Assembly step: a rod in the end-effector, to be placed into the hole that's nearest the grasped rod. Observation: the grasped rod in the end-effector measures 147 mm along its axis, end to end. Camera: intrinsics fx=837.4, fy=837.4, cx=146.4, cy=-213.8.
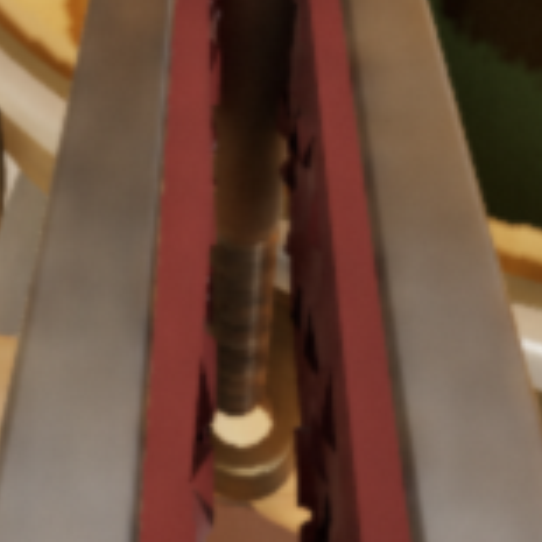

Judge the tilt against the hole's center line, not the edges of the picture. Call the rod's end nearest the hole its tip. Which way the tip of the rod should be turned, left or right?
It should be turned to the right.
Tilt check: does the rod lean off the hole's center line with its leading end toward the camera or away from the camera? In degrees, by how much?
Away, 4 degrees
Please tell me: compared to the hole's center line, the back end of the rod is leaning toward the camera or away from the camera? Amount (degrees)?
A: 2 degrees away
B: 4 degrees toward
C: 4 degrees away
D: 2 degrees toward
B
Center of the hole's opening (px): (240, 408)
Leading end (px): (232, 386)
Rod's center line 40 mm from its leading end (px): (252, 93)
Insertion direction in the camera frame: [0.07, 0.93, 0.36]
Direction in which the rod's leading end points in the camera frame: [0.01, 0.90, 0.43]
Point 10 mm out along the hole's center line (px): (236, 340)
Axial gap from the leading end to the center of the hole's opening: 0.34 cm
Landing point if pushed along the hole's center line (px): (234, 409)
